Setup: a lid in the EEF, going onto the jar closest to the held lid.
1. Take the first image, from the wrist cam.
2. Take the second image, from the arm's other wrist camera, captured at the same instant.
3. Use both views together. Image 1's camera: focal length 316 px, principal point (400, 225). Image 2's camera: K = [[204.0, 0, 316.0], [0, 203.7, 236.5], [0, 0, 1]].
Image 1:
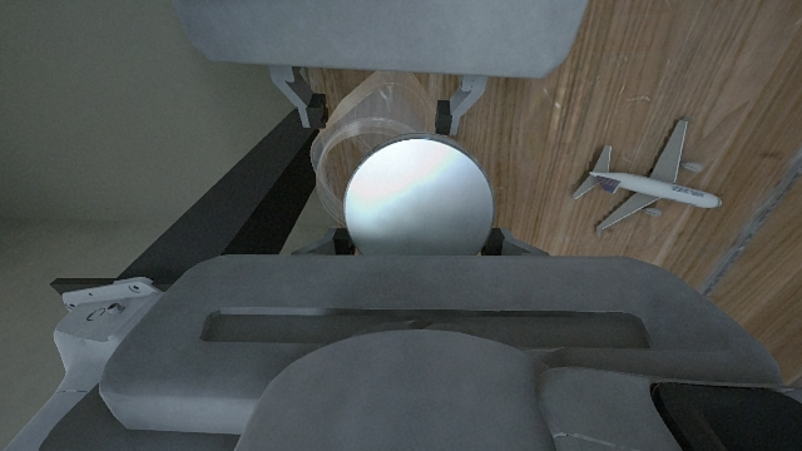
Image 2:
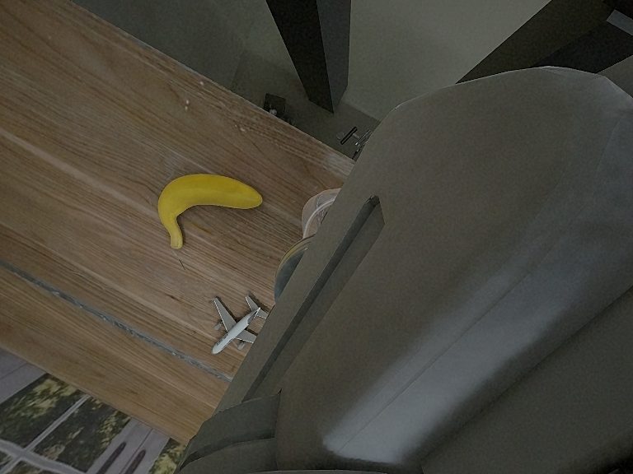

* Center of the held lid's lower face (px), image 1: (418, 206)
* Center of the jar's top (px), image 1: (375, 189)
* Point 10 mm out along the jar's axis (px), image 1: (373, 198)
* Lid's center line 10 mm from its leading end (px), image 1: (418, 212)
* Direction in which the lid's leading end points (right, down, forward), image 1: [0.05, -0.40, 0.92]
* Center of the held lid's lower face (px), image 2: (329, 281)
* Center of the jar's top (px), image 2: (347, 246)
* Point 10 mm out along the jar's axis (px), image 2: (347, 250)
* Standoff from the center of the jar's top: 18.2 mm
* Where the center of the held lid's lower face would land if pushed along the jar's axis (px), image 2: (331, 271)
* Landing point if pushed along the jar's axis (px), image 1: (418, 190)

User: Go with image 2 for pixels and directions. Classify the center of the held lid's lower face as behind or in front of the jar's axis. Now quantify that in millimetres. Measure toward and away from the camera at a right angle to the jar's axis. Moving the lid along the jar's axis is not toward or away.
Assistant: Behind, 23.9 mm

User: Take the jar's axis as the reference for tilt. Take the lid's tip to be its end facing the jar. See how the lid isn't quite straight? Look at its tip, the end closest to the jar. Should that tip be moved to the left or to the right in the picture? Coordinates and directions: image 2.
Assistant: Right

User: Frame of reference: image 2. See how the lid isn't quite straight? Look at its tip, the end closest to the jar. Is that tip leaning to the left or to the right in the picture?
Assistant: Left

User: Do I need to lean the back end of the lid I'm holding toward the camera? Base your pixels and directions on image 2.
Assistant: Yes.

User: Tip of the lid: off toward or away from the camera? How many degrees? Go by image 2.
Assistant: Toward, 6.2°
